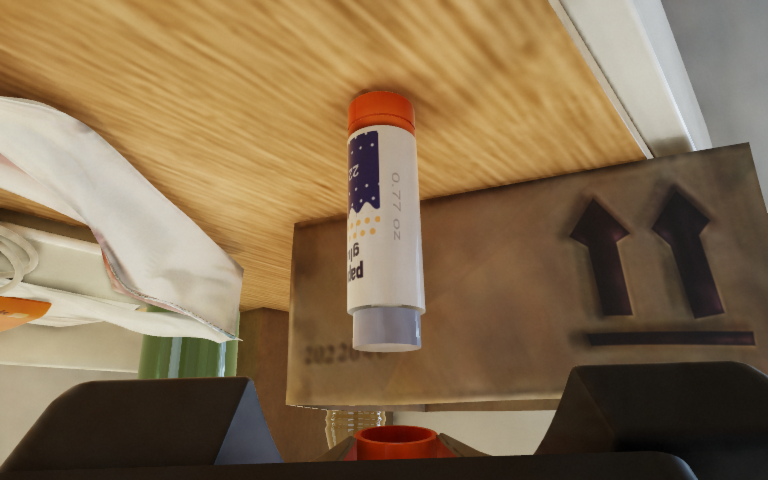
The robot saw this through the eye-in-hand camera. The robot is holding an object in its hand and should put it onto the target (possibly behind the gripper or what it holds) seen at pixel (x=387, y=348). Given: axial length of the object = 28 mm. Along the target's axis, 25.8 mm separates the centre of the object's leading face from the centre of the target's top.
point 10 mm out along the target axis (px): [387, 380]
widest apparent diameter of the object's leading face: 84 px
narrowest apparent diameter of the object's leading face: 19 px
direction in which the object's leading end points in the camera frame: [-0.01, -0.99, 0.17]
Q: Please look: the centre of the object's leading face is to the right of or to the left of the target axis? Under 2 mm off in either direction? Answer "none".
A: right
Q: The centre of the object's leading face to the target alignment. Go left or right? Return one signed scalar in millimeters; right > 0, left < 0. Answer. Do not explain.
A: -2.7
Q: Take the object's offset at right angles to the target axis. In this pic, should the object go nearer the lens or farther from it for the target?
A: Nearer
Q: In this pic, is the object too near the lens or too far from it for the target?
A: Too far
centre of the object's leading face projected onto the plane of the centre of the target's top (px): [395, 352]
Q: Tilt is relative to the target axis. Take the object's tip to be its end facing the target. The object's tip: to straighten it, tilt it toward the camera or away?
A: Away, by 10.2°.
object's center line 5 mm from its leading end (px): [396, 450]
